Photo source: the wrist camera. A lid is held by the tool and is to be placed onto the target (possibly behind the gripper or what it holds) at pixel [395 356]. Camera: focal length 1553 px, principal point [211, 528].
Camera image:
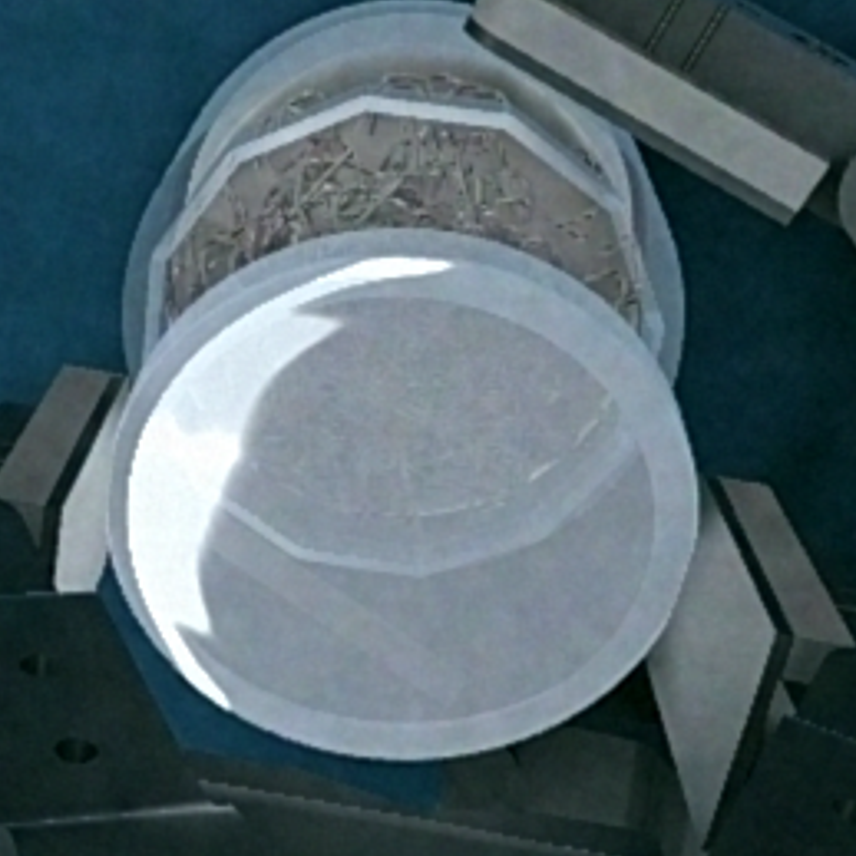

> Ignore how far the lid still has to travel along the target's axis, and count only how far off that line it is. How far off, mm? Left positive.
-1 mm
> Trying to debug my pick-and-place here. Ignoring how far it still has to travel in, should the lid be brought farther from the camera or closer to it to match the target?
Closer
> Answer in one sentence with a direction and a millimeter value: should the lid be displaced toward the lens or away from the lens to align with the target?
It should be displaced 15 mm toward the lens.
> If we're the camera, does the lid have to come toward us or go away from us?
toward us
